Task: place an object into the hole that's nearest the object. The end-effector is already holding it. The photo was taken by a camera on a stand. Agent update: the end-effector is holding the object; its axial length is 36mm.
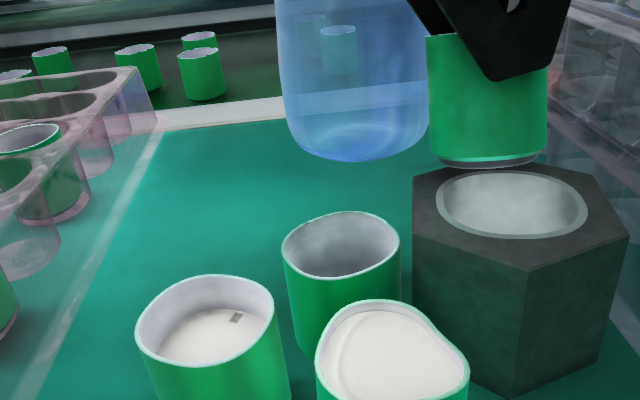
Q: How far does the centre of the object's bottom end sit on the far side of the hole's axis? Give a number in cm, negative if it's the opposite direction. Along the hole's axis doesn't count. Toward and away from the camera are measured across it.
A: 1.6
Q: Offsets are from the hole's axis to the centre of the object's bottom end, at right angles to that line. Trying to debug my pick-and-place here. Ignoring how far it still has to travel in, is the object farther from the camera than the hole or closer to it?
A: Farther
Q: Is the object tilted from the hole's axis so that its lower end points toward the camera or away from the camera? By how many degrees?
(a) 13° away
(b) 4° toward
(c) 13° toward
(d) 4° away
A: c
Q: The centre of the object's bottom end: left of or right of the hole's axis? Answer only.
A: left
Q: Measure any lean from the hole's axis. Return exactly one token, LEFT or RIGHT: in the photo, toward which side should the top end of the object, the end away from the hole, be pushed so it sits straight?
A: RIGHT
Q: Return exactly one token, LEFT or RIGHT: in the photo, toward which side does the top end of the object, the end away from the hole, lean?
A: LEFT
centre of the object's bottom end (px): (486, 161)
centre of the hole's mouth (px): (508, 200)
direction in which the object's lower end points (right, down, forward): [0.11, 0.95, 0.29]
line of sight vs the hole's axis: 59°
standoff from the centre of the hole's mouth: 0.3 cm
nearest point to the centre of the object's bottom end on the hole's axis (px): (509, 191)
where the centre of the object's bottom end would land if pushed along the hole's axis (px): (485, 170)
